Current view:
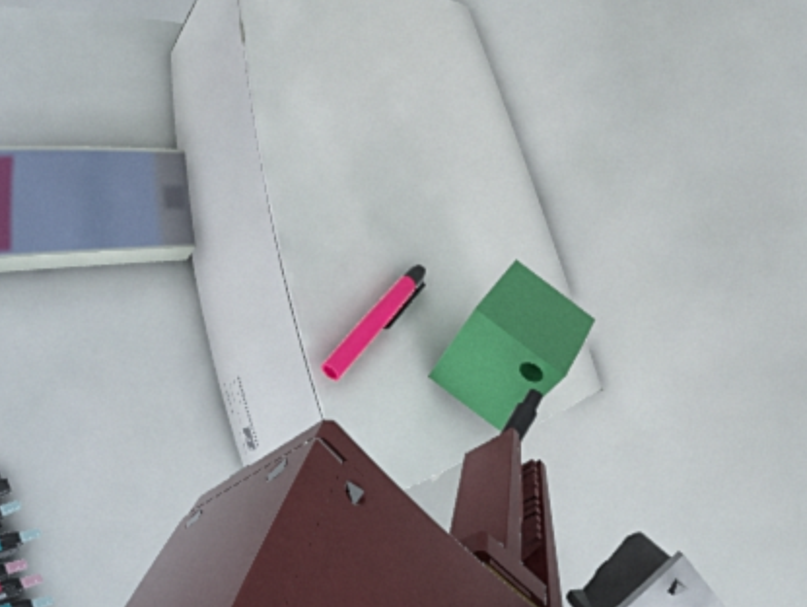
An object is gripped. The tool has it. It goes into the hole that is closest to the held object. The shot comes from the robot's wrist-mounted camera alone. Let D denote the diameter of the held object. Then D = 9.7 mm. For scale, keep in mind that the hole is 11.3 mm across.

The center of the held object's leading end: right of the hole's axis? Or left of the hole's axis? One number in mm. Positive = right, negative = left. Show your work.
Leading end at (535, 394), hole at (531, 372)
Gap along the axis ≈ 9.2 mm
Pushed straight in, it lands at (543, 380)
Its miss has a component of 15.0 px right
Scale that way ≈ 2.33 px/mm
Offset = 15.0 / 2.33 = 6.4 mm
Answer: +6.4
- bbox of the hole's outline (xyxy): [519, 362, 543, 382]
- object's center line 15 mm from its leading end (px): (520, 421)
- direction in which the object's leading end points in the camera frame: [0.46, -0.60, 0.66]
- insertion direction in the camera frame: [0.43, -0.51, 0.75]
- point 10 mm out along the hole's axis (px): (521, 387)
